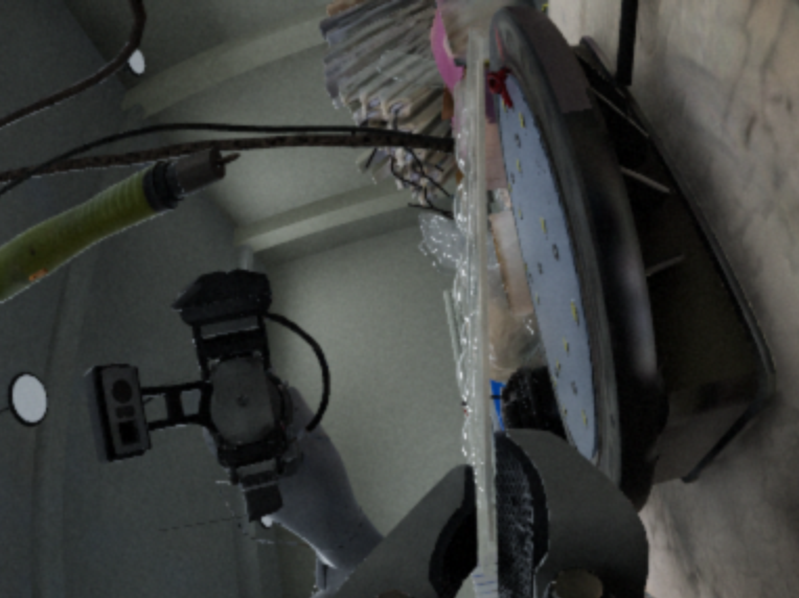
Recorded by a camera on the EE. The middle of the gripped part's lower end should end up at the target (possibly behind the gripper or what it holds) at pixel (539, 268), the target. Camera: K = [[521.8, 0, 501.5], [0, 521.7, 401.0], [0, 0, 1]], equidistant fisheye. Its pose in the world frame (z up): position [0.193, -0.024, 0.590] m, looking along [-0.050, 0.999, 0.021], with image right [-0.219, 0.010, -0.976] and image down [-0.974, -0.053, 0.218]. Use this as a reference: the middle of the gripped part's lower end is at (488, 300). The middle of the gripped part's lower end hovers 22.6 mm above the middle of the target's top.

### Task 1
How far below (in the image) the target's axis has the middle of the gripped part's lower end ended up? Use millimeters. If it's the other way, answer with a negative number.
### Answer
8
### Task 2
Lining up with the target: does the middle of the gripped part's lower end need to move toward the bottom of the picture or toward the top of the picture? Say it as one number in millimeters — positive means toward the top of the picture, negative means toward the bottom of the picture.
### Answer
8
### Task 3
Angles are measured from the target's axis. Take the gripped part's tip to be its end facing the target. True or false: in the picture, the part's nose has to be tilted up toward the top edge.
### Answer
True
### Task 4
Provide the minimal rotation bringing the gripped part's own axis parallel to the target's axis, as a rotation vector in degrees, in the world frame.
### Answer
[-2, -11, 0]
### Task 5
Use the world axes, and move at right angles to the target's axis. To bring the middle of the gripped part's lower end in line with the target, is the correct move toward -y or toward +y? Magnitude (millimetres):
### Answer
Hard to tell from this view: somewhere between 4 mm -y and 13 mm +y. I'd look again from closer, or from another side.
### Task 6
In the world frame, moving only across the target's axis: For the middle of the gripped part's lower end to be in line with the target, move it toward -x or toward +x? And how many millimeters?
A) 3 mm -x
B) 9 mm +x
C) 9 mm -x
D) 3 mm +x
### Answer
B
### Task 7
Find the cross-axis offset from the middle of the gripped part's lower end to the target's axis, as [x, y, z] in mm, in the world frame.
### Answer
[9.3, 10.0, 0.0]
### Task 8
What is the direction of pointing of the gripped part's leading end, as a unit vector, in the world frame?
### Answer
[-0.20, 0.03, -0.98]
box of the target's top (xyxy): [497, 77, 592, 460]
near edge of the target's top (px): (569, 257)
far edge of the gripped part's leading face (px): (487, 296)
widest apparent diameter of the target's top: 392 px
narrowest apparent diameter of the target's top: 46 px
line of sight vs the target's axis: 84.1°
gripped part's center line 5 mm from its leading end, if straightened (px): (475, 303)
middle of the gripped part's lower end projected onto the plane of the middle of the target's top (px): (546, 287)
